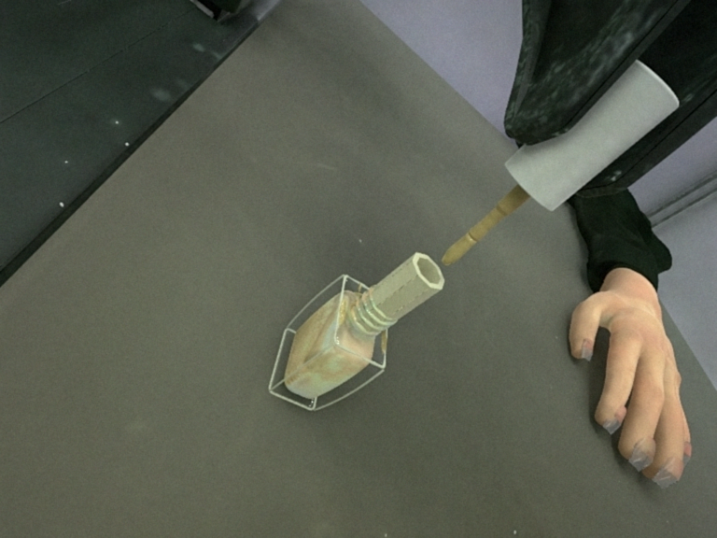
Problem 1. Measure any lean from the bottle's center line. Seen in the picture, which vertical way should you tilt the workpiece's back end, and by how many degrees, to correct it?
Down, 5°
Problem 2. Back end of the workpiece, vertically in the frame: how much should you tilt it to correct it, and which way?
5°, down
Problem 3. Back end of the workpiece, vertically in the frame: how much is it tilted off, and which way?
5°, up
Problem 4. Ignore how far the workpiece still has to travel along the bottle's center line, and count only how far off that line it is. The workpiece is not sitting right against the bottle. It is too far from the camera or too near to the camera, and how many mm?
Too far from the camera, by 6 mm.
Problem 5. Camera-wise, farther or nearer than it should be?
Farther
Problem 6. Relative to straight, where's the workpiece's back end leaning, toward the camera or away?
It's leaning away from the camera.
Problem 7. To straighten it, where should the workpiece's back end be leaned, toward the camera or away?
It should be leaned toward the camera.
